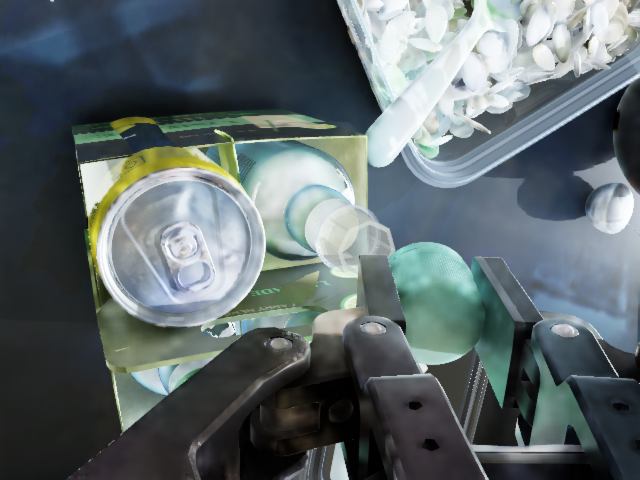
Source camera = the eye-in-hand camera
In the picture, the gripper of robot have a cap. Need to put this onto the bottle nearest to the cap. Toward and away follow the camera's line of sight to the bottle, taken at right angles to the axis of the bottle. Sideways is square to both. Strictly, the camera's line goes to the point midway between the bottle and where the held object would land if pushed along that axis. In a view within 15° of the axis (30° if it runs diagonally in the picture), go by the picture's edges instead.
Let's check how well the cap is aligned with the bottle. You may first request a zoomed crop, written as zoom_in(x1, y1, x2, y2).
zoom_in(280, 130, 530, 380)
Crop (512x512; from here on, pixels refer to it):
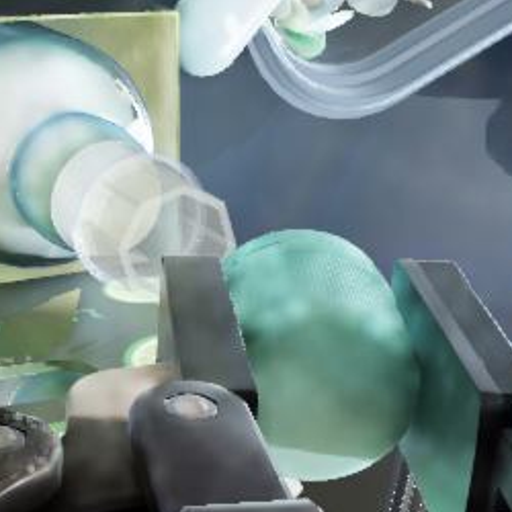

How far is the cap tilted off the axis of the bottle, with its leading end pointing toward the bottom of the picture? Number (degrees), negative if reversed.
-19

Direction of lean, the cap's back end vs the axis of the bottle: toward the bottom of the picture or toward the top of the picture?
down

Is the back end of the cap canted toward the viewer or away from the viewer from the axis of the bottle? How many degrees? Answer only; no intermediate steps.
toward, 12°

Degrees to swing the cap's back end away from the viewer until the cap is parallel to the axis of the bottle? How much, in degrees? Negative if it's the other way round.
12

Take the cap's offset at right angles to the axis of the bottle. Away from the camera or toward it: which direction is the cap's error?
Toward the camera.

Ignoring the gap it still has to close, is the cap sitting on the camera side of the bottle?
Yes

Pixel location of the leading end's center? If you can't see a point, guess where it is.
[292, 313]

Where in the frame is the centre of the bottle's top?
[178, 248]

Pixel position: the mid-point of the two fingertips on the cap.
[296, 327]

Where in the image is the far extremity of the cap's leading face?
[358, 365]

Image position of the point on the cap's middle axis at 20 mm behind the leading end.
[318, 394]

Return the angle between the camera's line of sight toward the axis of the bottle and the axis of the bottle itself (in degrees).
31°

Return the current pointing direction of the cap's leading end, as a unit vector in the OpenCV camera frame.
[-0.01, -0.42, 0.91]

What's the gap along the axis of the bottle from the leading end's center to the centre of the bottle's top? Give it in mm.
38.4 mm

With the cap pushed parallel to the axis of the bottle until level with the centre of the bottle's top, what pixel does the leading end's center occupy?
[171, 232]

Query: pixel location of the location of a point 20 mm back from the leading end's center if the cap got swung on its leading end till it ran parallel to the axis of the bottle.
[375, 368]
